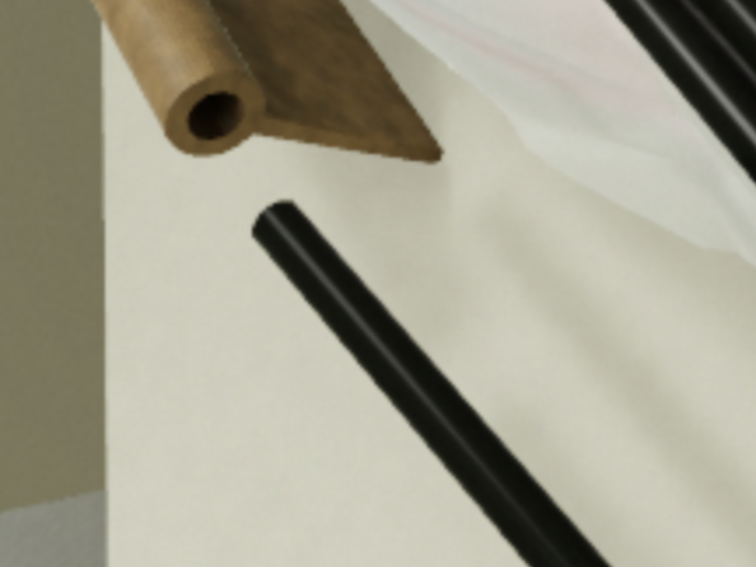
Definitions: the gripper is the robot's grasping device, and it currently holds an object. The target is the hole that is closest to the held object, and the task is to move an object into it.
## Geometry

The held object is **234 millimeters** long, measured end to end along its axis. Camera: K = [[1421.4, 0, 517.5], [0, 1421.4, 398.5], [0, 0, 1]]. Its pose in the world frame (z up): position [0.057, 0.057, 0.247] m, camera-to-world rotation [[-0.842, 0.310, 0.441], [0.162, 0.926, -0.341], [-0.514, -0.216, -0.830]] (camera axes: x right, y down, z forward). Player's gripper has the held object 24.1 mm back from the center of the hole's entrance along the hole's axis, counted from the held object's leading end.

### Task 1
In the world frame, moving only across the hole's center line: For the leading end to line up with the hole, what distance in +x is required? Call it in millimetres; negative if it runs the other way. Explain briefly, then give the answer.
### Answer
Move right ≈ 0.2 mm, along [-0.84, -0.35, -0.41]
Move away from the camera ≈ -1.8 mm, along [0.38, 0.16, -0.91]
x: 0.2 × -0.84 + -1.8 × 0.38 = -0.9 mm
Answer: -0.9
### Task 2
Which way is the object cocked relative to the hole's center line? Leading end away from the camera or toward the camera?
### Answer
Toward
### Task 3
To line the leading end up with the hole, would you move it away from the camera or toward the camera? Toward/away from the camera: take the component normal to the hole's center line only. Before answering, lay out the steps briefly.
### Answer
Leading end at [275, 221], hole at [216, 116]
Gap along the axis ≈ 24.1 mm
Pushed straight in, it lands at [219, 123]
Its miss has a component of 7.8 px away from the camera
Scale that way ≈ 4.39 px/mm
Offset = 7.8 / 4.39 = 1.8 mm
Answer: Toward
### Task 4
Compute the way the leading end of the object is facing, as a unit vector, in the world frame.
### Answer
[0.49, -0.87, 0.09]
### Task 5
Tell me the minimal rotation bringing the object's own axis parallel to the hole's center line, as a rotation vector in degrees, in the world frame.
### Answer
[5, 2, -7]
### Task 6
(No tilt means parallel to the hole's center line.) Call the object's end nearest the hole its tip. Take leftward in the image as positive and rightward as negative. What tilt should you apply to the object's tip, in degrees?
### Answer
-8°
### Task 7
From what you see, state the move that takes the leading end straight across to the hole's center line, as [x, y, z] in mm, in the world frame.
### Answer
[-0.8, -0.3, 1.6]
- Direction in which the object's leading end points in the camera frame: [-0.60, -0.67, 0.44]
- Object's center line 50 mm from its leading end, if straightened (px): [414, 461]
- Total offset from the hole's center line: 1.8 mm
